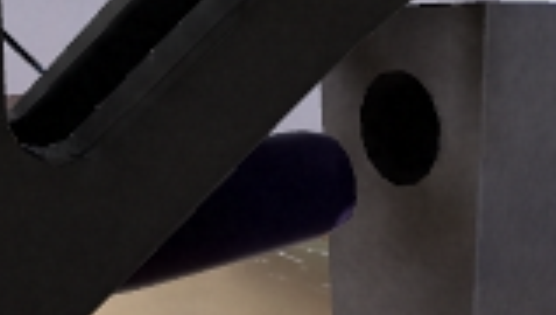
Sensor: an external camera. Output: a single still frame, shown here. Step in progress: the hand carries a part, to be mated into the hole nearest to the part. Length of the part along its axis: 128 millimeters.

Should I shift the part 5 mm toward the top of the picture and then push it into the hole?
Yes. It's already straight, so go ahead.
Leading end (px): (333, 178)
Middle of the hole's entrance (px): (397, 129)
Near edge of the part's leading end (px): (363, 174)
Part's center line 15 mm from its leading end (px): (223, 205)
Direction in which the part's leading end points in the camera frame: [0.74, -0.25, 0.62]
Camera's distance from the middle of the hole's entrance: 8.1 cm
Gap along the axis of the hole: 11 mm
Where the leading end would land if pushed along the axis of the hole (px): (400, 163)
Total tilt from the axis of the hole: 1°
